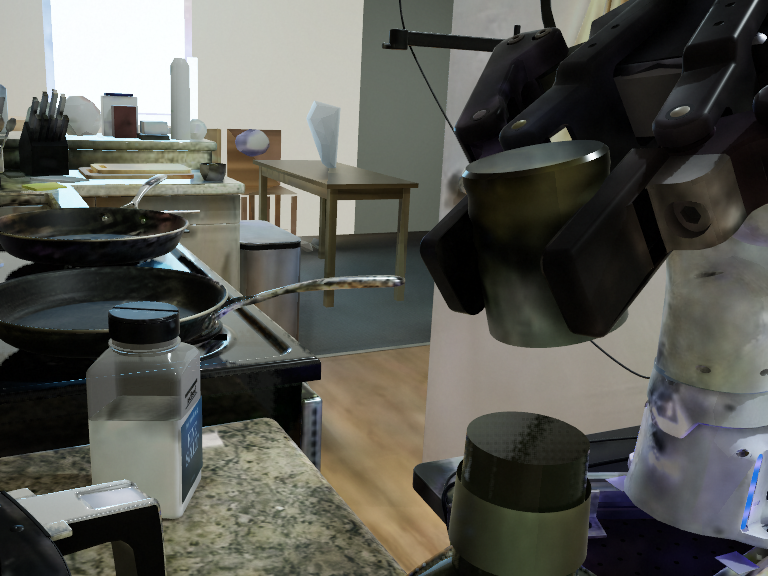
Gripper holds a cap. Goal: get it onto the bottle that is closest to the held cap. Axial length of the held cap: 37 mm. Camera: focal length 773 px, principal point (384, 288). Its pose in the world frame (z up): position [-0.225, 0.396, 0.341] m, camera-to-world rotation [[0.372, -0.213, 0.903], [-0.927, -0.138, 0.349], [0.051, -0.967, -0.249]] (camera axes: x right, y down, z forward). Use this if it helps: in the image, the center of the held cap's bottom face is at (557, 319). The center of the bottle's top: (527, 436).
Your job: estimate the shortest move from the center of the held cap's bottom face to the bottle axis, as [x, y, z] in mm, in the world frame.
[-7.5, 2.6, 0.0]

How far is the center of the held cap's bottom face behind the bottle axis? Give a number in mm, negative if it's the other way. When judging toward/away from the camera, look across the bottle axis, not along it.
+7

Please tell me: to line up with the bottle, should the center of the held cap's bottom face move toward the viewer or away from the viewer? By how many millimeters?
Toward, 7 mm

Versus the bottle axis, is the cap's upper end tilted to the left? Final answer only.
Yes

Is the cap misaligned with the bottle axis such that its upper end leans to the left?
Yes

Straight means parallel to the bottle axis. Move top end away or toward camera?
away

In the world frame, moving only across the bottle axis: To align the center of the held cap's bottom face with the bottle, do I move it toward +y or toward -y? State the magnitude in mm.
+y, 3 mm

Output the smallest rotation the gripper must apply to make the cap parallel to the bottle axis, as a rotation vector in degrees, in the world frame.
[12, 8, 0]

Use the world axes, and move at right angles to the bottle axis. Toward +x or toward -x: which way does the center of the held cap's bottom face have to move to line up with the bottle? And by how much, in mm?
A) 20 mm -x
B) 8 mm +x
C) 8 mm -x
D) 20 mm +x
C
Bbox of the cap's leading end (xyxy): [489, 294, 628, 348]
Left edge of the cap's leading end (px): (489, 326)
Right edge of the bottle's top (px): (590, 445)
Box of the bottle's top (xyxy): [466, 411, 590, 464]
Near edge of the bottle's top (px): (523, 463)
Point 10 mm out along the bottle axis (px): (532, 394)
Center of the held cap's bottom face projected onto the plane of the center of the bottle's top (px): (545, 426)
